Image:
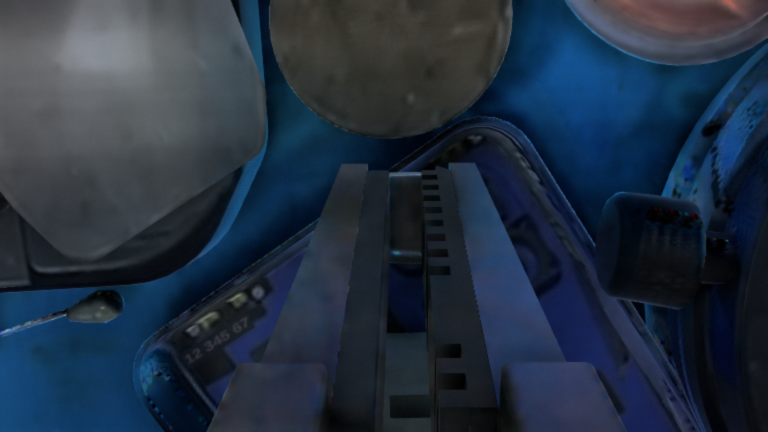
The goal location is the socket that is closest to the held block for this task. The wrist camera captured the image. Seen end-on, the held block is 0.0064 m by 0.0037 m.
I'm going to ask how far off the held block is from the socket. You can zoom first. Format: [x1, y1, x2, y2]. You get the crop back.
[230, 12, 650, 432]
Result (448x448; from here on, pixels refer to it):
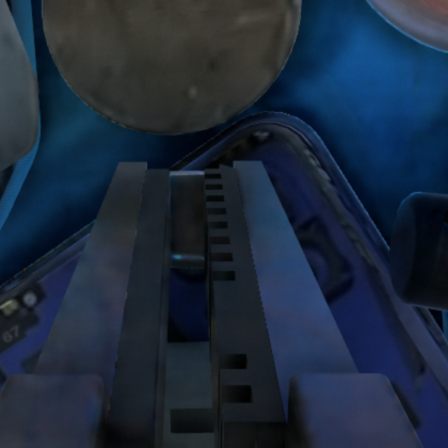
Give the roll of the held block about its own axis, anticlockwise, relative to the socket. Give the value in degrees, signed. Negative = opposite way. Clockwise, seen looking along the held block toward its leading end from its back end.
8
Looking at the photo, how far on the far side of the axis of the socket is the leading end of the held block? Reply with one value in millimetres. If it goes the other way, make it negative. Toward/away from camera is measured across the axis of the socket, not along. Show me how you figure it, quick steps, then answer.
Leading end at [190, 266], socket at [209, 419]
Gap along the axis ≈ 19.8 mm
Pushed straight in, it lands at [194, 408]
Its miss has a component of 11.6 px further from the camera
Scale that way ≈ 3.09 px/mm
Offset = 11.6 / 3.09 = 3.8 mm
=> 3.8
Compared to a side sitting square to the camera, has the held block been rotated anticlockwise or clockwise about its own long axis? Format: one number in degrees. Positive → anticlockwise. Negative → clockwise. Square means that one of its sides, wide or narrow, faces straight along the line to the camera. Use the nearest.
9
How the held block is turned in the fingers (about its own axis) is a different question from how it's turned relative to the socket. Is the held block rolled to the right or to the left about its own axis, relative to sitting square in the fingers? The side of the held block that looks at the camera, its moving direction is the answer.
right
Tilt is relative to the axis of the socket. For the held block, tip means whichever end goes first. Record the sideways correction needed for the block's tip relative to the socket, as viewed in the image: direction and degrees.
Right, 2°
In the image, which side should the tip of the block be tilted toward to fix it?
Right
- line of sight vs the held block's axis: 76°
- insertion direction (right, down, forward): [0.03, 0.99, 0.16]
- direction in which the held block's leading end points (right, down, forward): [0.00, 0.99, 0.17]
